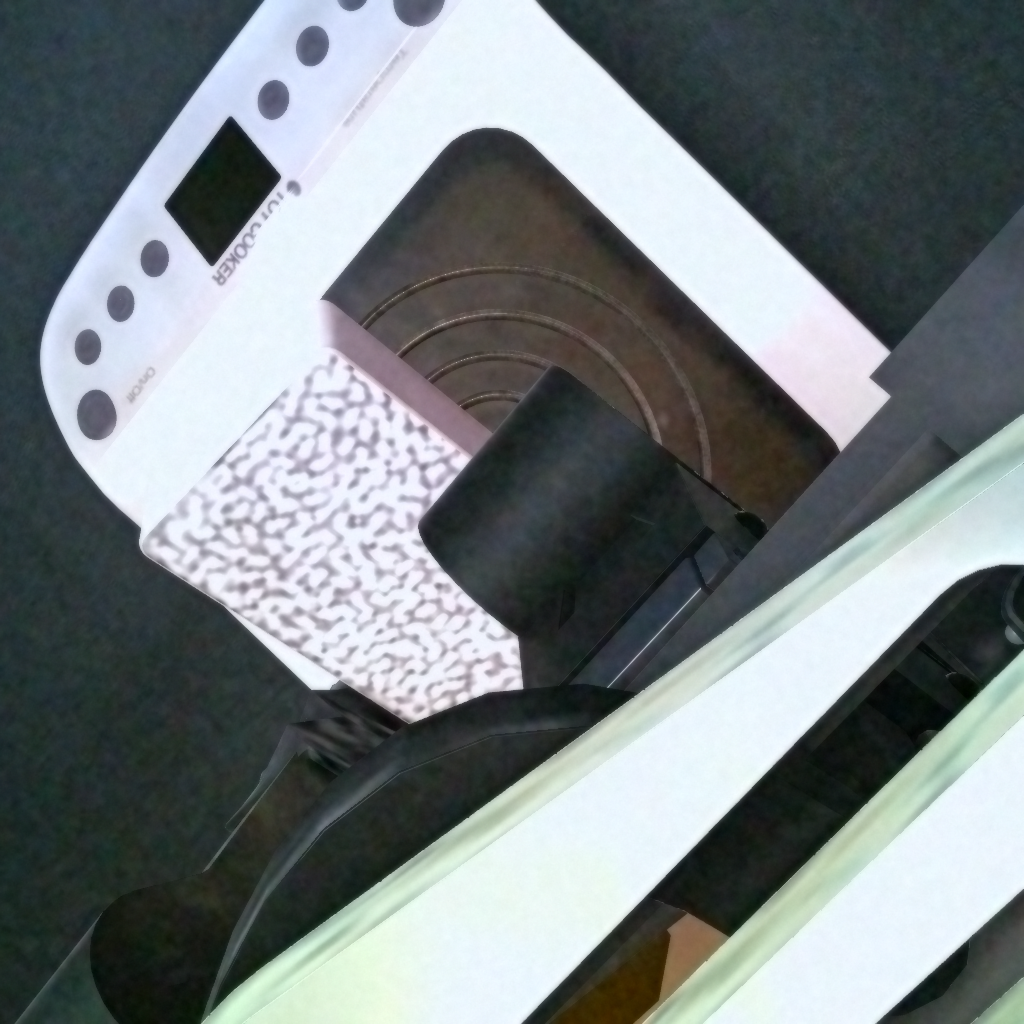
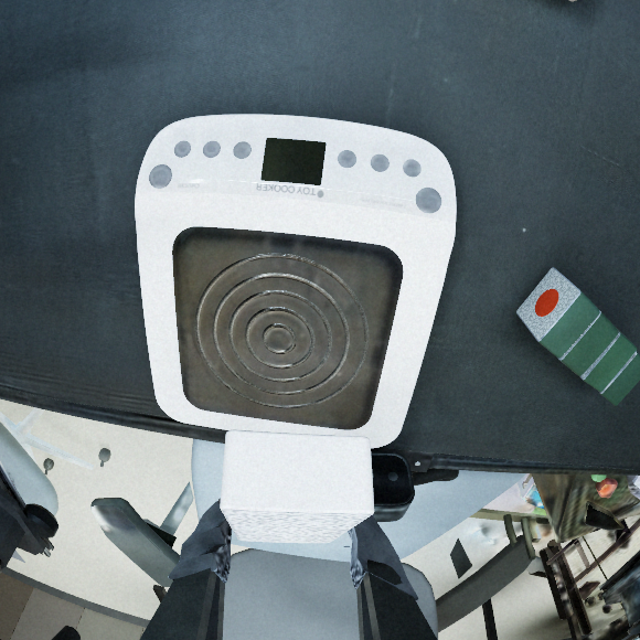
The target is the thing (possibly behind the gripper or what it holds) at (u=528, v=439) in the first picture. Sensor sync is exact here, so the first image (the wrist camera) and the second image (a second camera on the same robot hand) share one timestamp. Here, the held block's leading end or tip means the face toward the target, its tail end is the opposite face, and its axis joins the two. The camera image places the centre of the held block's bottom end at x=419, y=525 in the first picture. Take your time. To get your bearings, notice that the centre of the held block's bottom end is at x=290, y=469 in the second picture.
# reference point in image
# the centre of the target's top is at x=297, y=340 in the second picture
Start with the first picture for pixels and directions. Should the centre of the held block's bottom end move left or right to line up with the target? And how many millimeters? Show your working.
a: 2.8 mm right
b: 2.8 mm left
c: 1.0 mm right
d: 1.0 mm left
Leading end at x=419, y=525, target at x=528, y=439
Gap along the axis ≈ 89.7 mm
Pushed straight on, it lands at x=541, y=408
Its miss has a component of 12.5 px right
Scale that way ≈ 4.43 px/mm
Offset = 12.5 / 4.43 = 2.8 mm
Final answer: b
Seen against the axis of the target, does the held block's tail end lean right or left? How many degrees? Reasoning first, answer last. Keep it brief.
Leading end at x=419, y=525
20 mm back along its center line: x=434, y=593
If it were straight, that would be at x=375, y=567
The difference has a component of 54.6 px right
At about 6.97 px/mm, that's 54.6 / 6.97 = 7.8 mm
Its tail end leans asin(7.8 / 20) = 23° that way, so its leading end points left
Final answer: Right, 23 degrees
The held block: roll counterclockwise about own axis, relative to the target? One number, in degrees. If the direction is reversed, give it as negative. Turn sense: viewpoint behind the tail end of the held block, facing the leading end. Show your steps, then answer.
Across its leading end, its midline runs from x=339, y=608 to x=502, y=438
Matched to the target, that would run from x=342, y=610 to x=499, y=436
So it's rolled about 2° clockwise
Final answer: -2
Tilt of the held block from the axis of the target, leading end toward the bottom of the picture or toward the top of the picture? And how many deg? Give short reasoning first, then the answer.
Leading end at x=419, y=525
20 mm back along its center line: x=434, y=593
If it were straight, that would be at x=375, y=567
The difference has a component of 27.1 px toward the bottom of the picture
At about 6.87 px/mm, that's 27.1 / 6.87 = 3.9 mm
Its tail end leans asin(3.9 / 20) = 11° that way, so its leading end points toward the top of the picture
Final answer: Up, 11 degrees
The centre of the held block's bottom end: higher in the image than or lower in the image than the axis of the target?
Higher
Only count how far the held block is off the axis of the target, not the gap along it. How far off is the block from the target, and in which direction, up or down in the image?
7.1 mm up
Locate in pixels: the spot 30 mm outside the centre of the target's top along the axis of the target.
x=496, y=473
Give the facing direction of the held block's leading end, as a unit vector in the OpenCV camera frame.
[-0.18, -0.46, 0.87]
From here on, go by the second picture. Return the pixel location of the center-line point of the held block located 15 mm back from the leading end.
x=289, y=513
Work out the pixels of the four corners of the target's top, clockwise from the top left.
x=169, y=193, x=458, y=225, x=394, y=453, x=186, y=425
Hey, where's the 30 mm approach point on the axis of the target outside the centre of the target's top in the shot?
x=290, y=372
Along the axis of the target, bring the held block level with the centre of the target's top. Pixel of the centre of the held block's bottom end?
x=312, y=337
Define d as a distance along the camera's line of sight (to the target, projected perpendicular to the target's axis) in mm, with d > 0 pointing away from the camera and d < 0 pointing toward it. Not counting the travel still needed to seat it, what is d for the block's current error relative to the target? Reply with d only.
-3.3
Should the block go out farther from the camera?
Yes
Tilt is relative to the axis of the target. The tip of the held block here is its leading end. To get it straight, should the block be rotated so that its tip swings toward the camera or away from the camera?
Away from the camera
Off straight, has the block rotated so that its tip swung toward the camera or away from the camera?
Toward the camera
